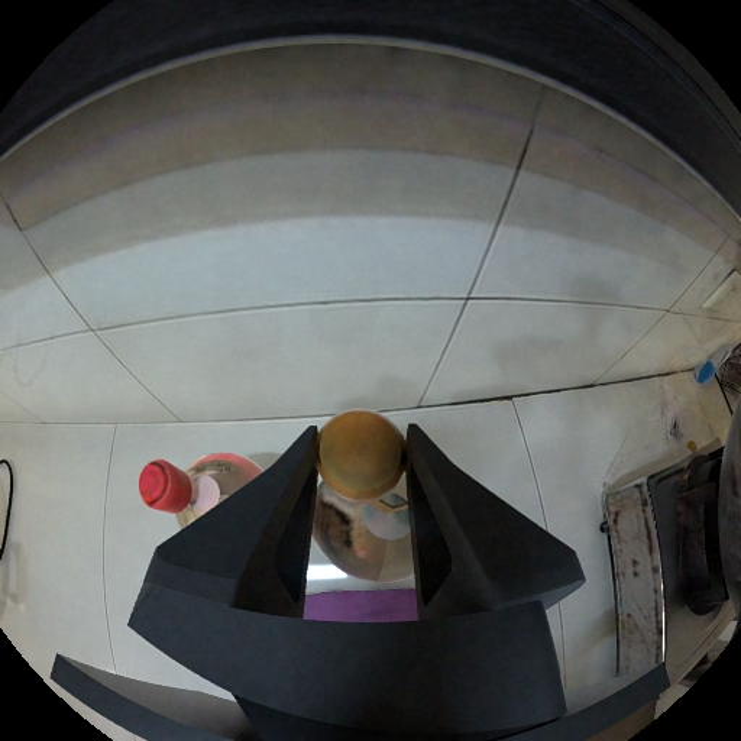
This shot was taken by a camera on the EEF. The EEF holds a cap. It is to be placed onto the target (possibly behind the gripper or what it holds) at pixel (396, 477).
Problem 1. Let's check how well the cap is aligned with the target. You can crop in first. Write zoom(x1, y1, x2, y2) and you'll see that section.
zoom(210, 340, 460, 590)
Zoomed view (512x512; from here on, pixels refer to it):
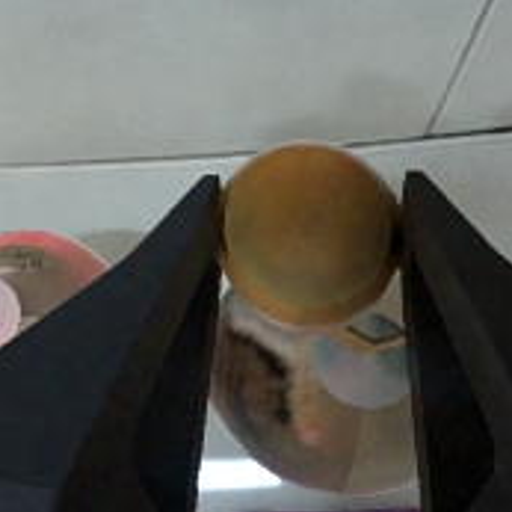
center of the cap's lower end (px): (311, 257)
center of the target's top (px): (381, 281)
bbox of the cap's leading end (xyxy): [232, 183, 390, 335]
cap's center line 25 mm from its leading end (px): (316, 230)
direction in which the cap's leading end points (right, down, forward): [-0.06, 0.48, 0.88]

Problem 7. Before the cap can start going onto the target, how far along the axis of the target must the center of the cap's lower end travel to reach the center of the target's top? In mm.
Unclear from nearly end-on: probably 0 to 13 mm. A side view would settle it.
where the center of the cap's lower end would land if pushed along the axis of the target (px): (310, 261)

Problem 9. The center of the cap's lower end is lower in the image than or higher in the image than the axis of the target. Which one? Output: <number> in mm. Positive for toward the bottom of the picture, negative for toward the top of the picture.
-4

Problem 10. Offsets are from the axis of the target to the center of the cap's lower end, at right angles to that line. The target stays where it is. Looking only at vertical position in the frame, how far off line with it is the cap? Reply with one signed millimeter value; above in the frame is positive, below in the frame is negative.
+4 mm

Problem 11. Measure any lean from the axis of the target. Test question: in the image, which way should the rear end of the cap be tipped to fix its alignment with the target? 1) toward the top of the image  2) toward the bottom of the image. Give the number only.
1

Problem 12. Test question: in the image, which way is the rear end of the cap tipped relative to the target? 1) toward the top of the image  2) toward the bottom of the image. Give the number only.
2

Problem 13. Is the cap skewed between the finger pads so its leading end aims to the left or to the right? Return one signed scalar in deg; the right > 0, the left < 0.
-2

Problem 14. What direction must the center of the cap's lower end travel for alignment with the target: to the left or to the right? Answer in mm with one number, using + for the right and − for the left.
+15

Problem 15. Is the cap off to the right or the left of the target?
It's off to the left.
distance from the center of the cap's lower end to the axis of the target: 16 mm
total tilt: 3 degrees
